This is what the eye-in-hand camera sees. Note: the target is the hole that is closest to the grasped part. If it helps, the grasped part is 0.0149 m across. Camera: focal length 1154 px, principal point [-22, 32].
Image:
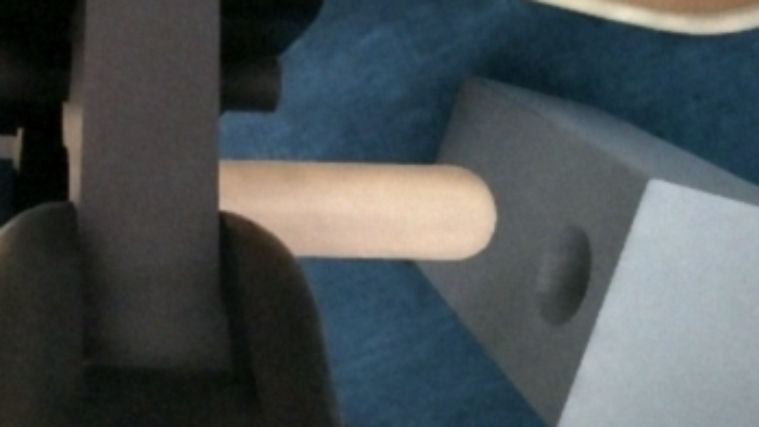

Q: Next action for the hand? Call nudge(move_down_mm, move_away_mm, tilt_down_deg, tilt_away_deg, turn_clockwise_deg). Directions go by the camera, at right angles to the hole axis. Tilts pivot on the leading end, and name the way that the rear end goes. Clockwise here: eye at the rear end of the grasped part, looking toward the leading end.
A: nudge(6.4, 9.6, -13, 6, 0)
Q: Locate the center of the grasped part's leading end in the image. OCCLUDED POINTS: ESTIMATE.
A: [484, 213]
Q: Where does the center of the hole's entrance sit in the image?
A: [563, 275]
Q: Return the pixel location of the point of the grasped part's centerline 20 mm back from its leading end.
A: [363, 210]
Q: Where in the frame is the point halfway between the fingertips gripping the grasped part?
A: [52, 206]
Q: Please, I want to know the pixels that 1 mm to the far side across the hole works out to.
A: 2.9
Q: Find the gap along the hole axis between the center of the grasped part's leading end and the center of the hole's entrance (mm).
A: 19.0 mm
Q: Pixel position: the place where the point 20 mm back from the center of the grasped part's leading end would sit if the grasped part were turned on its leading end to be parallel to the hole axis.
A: [362, 180]
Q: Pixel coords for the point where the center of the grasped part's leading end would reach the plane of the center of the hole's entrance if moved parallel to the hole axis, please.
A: [600, 245]
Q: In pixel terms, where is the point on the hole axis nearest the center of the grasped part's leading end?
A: [452, 244]
